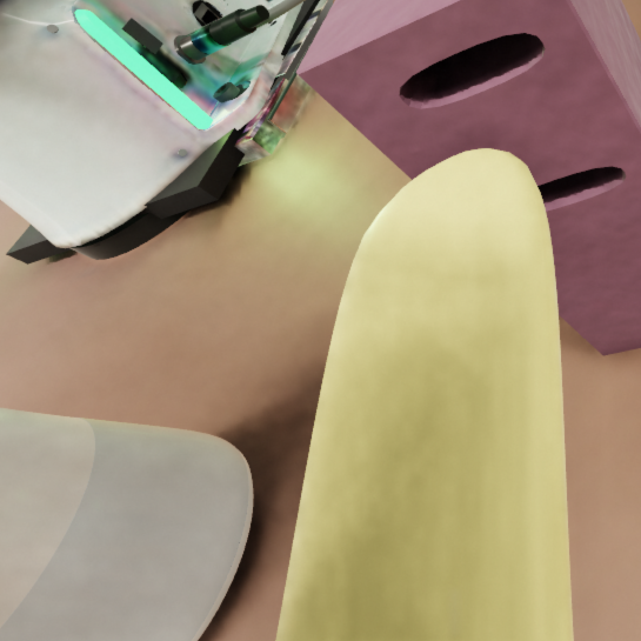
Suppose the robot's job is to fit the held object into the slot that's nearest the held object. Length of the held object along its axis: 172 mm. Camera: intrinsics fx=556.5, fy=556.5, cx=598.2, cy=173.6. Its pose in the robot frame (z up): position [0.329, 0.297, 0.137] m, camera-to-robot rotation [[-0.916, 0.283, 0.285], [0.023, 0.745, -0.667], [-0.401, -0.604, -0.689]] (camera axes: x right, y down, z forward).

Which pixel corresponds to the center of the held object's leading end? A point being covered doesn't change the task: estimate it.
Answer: [449, 167]
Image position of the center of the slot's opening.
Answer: [469, 73]
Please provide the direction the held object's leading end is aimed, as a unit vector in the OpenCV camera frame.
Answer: [-0.17, -0.59, 0.79]
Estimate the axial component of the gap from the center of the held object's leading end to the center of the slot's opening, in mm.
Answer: 19 mm
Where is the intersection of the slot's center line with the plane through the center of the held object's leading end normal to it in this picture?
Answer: [449, 169]
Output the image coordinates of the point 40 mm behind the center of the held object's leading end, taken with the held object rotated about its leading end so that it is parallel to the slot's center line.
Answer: [363, 569]
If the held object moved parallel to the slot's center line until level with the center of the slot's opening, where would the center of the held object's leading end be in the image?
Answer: [469, 71]
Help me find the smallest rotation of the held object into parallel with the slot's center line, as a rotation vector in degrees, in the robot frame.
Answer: [-7, 0, -12]
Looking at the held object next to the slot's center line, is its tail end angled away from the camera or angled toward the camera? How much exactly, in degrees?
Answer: Toward, 14°
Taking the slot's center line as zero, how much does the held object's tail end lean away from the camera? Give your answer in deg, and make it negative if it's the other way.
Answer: -14
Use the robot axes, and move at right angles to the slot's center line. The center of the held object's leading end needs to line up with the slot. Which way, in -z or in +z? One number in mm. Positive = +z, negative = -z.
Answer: 0
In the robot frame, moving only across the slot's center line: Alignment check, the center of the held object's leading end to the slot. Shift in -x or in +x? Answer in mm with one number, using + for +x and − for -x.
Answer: 0
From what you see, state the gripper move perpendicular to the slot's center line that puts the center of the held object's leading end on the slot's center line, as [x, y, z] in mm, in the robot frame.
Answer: [0.2, 0.0, -0.3]
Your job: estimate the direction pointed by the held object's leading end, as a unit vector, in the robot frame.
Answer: [0.21, -0.97, -0.12]
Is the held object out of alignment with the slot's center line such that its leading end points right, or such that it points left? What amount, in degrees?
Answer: Left, 4°
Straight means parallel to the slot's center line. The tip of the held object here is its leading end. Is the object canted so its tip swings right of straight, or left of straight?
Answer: Left
